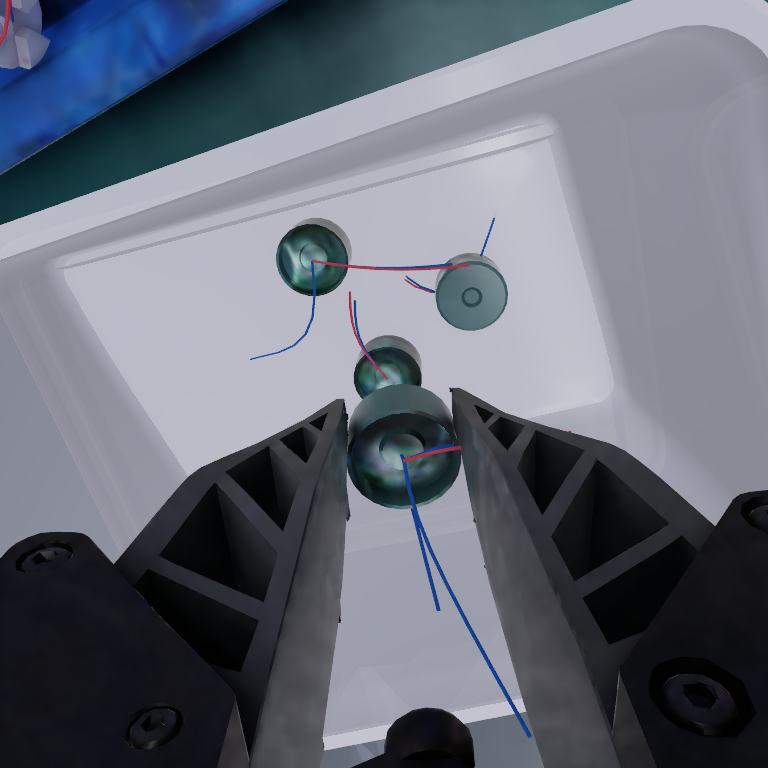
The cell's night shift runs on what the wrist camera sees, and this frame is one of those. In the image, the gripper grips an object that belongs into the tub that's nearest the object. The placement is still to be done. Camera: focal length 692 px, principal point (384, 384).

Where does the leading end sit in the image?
(401, 430)
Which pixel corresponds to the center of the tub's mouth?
(321, 473)
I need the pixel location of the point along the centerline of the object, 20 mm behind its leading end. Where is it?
(406, 489)
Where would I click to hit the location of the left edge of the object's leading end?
(348, 423)
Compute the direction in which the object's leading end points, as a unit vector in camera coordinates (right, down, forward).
[-0.02, -0.41, 0.91]
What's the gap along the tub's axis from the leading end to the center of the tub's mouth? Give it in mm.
1.2 mm
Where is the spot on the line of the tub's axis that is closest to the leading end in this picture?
(320, 476)
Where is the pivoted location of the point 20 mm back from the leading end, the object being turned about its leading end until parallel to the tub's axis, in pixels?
(398, 488)
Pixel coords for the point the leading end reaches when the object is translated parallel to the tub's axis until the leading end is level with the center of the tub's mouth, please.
(401, 427)
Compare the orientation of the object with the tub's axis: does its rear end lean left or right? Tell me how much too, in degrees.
4° right
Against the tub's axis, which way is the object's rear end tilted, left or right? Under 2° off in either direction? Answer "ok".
right
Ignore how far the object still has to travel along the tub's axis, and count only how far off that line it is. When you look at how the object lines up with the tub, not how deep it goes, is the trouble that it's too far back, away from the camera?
No
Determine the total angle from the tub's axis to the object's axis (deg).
4
